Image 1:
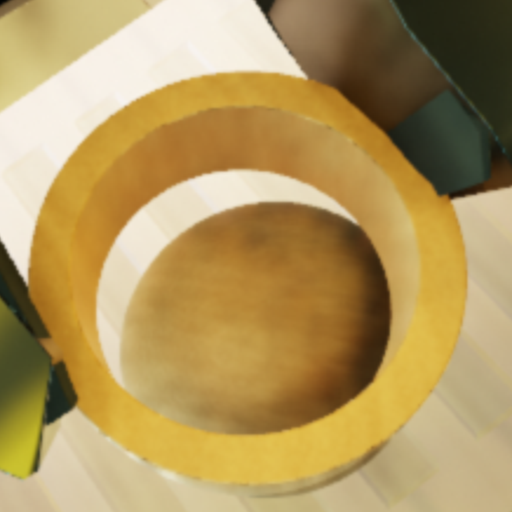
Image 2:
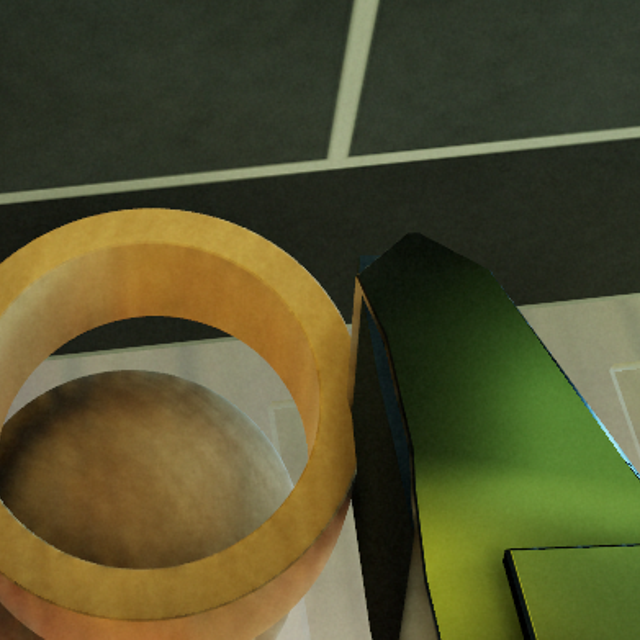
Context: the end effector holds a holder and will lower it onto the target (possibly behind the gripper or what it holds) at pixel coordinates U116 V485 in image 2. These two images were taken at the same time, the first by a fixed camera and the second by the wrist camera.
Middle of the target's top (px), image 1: (269, 301)
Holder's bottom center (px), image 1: (240, 303)
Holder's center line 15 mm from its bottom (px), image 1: (239, 262)
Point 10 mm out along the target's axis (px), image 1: (268, 272)
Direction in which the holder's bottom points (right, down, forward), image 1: [0.14, 0.33, 0.93]
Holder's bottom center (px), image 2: (151, 455)
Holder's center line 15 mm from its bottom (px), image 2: (145, 392)
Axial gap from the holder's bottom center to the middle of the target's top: 8 mm
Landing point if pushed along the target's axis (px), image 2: (154, 478)
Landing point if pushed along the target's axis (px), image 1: (243, 324)

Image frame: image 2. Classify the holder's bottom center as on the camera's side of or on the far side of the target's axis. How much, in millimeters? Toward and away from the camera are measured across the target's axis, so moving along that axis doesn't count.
0 mm

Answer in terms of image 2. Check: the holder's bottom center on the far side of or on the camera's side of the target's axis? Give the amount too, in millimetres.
0 mm

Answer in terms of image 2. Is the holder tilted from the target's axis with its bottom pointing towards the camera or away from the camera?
Towards

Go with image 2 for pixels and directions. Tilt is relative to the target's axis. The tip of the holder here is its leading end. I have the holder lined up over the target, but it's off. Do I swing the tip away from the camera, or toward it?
Away from the camera.
